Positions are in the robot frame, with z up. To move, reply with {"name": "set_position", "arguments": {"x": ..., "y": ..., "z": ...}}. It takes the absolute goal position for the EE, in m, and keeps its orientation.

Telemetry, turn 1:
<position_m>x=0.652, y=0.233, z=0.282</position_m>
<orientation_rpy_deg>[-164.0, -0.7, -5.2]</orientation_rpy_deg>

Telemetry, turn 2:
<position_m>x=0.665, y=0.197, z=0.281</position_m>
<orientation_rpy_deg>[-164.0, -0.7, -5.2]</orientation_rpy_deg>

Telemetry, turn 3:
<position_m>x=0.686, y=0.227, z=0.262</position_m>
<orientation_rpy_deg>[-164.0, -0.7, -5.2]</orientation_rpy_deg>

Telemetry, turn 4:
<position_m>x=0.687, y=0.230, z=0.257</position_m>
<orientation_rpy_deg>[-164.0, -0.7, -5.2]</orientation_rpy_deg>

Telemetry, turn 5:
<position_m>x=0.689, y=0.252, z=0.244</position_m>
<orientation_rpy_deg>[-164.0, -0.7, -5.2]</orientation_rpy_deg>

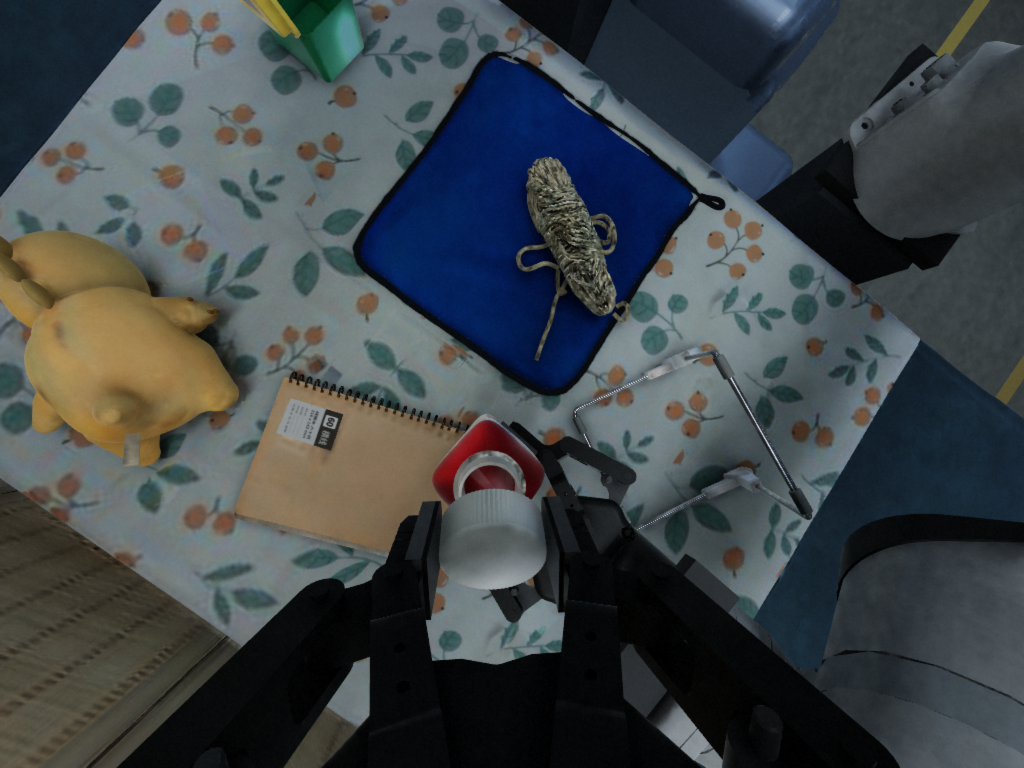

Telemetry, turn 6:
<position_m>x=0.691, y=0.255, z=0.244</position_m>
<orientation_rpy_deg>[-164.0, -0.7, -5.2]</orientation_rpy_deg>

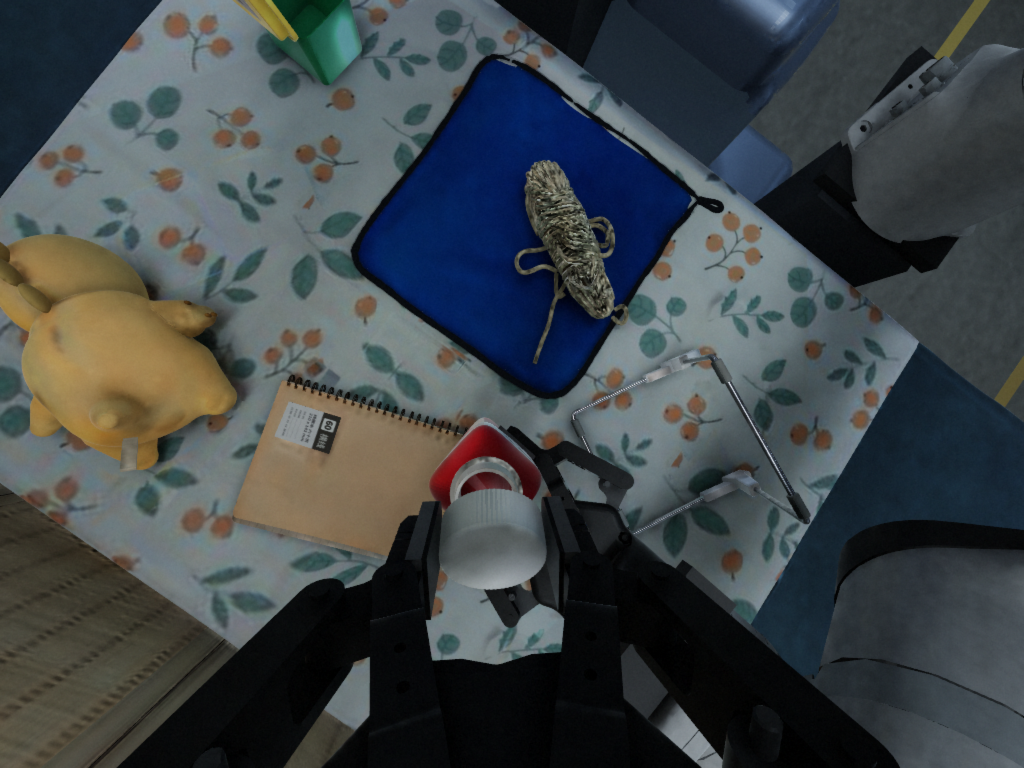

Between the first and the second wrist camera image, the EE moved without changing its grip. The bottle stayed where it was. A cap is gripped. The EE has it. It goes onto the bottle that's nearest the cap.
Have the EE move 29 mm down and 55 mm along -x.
{"name": "set_position", "arguments": {"x": 0.636, "y": 0.255, "z": 0.215}}
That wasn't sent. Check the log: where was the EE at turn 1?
x=0.652, y=0.233, z=0.282
